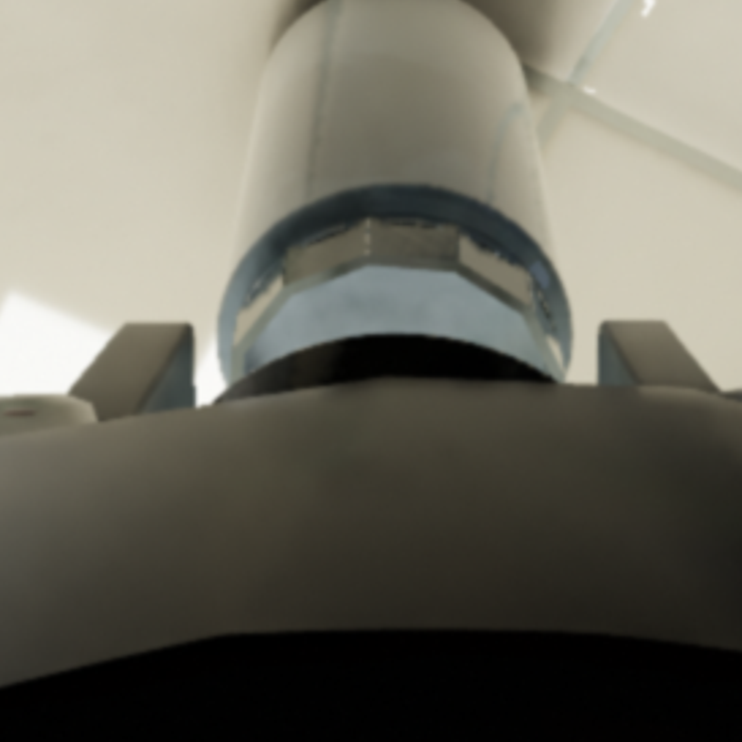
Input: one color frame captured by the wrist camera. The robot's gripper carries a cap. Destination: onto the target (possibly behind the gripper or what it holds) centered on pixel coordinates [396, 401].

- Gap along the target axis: 31.4 mm
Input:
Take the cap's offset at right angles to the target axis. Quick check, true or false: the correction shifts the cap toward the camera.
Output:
False
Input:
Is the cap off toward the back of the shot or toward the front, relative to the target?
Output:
Toward the front
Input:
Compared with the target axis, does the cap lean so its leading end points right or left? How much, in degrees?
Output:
0.7° right
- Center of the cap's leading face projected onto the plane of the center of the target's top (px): [395, 348]
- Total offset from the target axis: 7.1 mm
